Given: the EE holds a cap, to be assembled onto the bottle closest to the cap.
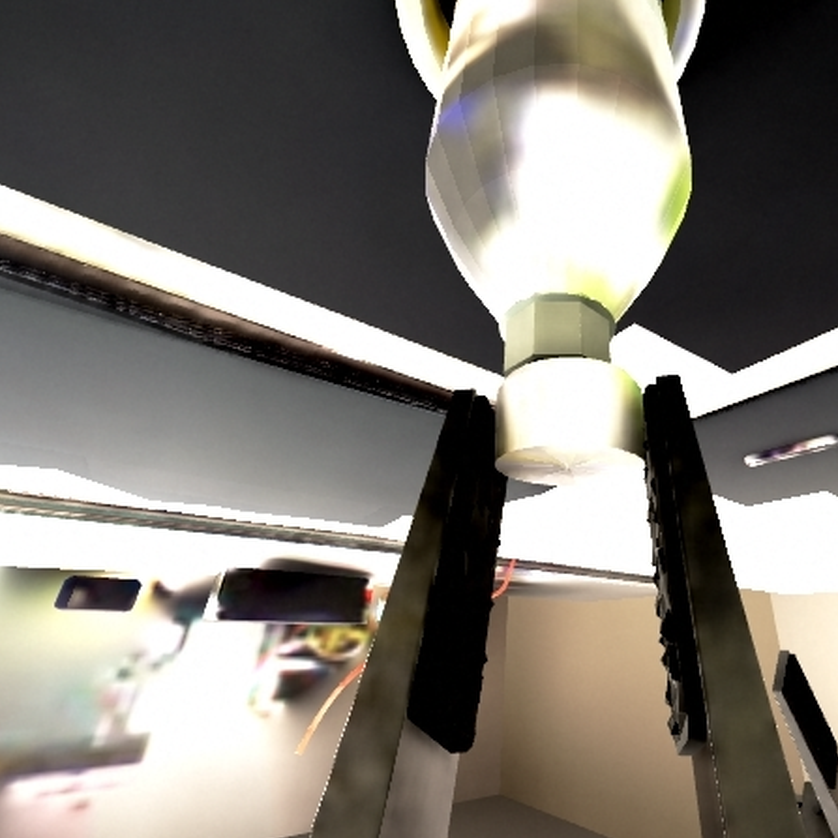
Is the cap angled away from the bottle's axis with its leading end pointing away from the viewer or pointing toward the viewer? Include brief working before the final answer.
If it were straight, the cap would be seen about 61° from end-on
It's seen about 65° from end-on
Its back end leans 65 - 61 = 4° away from the viewer, so its leading end points toward the viewer
Answer: Toward
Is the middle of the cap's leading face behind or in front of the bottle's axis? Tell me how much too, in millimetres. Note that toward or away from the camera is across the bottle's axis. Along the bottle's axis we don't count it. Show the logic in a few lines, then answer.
Leading end at [569, 388], bottle at [558, 382]
Gap along the axis ≈ 3.4 mm
Pushed straight on, it lands at [569, 373]
Its miss has a component of 8.2 px toward the viewer
Scale that way ≈ 2.41 px/mm
Offset = 8.2 / 2.41 = 3.4 mm
Answer: In front, 3.4 mm
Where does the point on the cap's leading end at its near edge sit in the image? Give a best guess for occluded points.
[569, 354]
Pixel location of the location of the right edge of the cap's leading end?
[639, 388]
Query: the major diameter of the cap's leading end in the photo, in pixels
140 px
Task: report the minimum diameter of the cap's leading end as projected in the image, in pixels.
60 px
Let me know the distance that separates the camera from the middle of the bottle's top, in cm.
10.1 cm
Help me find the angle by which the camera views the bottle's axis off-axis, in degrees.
61 degrees
